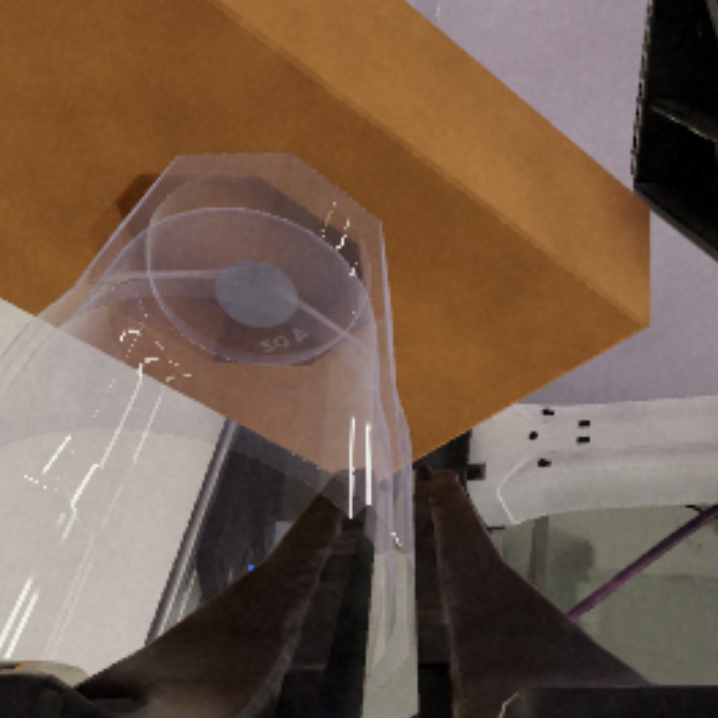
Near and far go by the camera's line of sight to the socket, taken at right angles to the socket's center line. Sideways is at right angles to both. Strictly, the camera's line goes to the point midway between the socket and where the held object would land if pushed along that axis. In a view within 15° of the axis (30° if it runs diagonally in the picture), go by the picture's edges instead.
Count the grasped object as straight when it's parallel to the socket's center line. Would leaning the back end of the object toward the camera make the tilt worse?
Yes
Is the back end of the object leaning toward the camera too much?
Yes
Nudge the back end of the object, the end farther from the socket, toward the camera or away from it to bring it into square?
Away from it
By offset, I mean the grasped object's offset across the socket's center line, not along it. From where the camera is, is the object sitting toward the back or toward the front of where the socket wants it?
front
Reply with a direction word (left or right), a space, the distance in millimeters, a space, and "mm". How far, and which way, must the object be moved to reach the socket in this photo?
left 3.9 mm
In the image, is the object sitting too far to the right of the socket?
Yes
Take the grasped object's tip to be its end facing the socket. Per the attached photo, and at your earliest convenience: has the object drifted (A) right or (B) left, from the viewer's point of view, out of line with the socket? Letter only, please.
A
